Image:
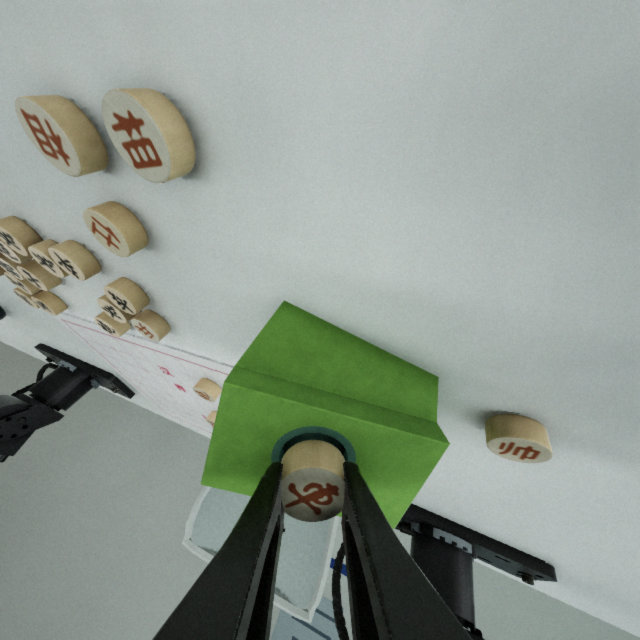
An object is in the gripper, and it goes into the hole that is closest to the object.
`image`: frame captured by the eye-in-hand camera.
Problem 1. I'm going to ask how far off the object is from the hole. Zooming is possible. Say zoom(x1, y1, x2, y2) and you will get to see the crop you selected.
zoom(250, 390, 390, 530)
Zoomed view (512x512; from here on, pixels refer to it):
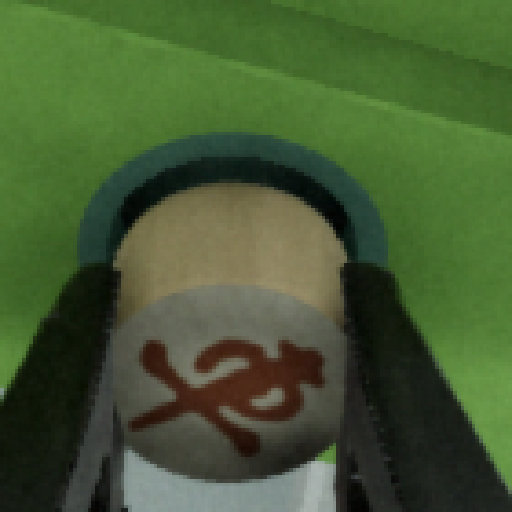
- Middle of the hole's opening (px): (232, 255)
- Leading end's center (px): (231, 272)
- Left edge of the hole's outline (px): (106, 252)
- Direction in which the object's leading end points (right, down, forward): [-0.01, -0.29, 0.96]
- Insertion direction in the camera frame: [0.01, -0.33, 0.94]
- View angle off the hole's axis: 49.4°
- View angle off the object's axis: 47.7°
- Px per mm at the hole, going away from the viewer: 6.9
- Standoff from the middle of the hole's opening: 3 mm
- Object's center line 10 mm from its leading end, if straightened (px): (228, 367)
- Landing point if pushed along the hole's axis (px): (232, 249)
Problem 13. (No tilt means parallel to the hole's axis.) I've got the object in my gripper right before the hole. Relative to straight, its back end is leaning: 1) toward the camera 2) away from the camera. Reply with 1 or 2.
1
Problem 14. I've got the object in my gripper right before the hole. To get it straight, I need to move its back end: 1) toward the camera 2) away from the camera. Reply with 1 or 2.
2
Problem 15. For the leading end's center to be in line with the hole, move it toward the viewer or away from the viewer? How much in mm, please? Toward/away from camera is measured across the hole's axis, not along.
1 mm away
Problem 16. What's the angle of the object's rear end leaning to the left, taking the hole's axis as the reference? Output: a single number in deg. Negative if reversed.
-0.7
